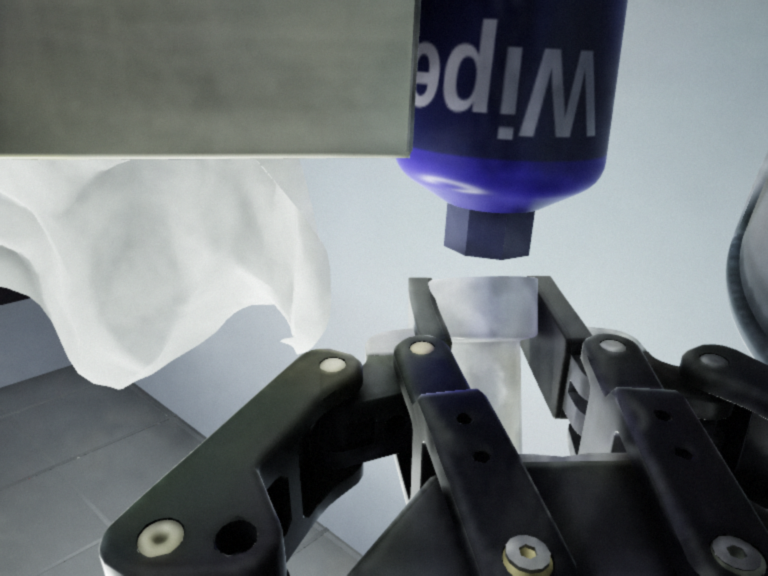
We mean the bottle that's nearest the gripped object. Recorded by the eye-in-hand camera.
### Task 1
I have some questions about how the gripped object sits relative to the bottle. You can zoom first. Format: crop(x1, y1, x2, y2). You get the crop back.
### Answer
crop(370, 180, 610, 420)
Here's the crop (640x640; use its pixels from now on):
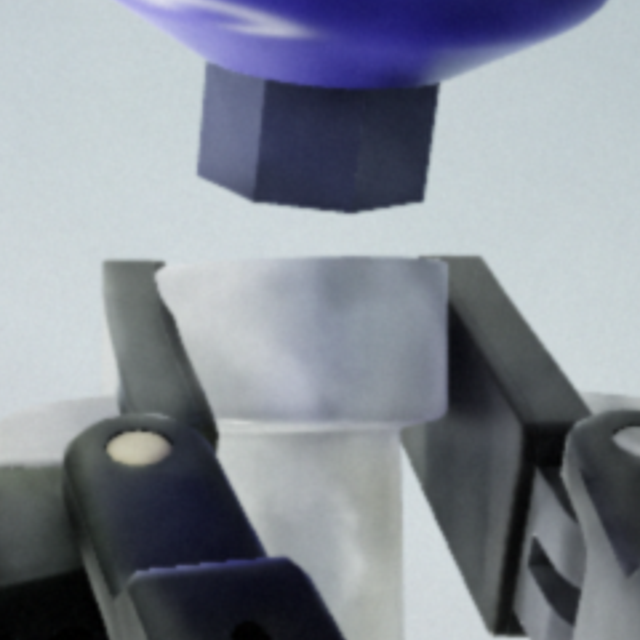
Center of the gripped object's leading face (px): (299, 266)
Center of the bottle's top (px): (313, 175)
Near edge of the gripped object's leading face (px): (291, 256)
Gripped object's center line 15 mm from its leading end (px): (303, 418)
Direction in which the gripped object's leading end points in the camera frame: [-0.02, -1.00, 0.05]
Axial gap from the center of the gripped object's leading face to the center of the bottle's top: 9 mm
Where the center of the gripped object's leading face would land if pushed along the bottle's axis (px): (309, 176)
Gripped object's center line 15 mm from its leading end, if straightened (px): (284, 403)
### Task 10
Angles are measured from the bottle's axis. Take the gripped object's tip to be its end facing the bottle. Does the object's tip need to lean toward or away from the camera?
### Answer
It needs to lean toward the camera.
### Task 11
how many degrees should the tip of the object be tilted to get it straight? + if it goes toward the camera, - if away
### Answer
+23°
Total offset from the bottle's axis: 1 mm
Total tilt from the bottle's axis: 25°
